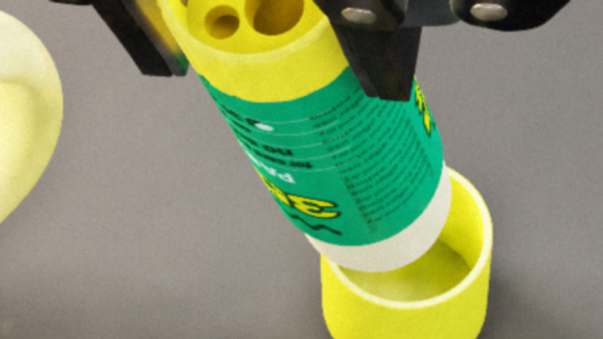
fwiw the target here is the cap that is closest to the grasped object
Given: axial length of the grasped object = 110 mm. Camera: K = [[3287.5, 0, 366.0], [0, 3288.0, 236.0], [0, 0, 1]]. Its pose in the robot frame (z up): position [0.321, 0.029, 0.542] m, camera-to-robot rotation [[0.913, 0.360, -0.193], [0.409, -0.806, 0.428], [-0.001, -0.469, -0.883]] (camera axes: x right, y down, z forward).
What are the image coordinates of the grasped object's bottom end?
(378, 205)
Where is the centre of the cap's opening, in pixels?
(405, 232)
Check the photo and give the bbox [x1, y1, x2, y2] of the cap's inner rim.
[328, 164, 483, 301]
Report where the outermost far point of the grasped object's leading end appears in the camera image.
(377, 138)
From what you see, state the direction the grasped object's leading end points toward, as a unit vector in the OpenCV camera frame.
[0.17, 0.30, 0.94]
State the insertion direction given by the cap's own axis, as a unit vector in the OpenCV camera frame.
[0.00, 0.47, 0.88]
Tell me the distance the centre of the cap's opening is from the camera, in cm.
58.2 cm
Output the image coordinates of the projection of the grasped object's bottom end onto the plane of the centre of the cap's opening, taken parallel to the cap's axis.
(378, 235)
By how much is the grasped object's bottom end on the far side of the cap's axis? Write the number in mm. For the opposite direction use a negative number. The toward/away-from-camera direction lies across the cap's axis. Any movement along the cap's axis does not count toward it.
-1
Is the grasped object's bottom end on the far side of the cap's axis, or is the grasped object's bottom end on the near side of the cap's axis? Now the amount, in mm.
near side, 1 mm
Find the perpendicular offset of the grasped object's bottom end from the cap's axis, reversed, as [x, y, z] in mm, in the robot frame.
[4.1, 2.6, 0.0]
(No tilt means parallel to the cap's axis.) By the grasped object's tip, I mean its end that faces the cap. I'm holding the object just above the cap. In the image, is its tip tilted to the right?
Yes
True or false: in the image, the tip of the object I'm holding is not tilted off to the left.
True
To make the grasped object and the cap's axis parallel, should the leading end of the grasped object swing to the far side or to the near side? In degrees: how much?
near side, 10°
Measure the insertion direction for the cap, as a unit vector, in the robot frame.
[0.00, 0.00, -1.00]
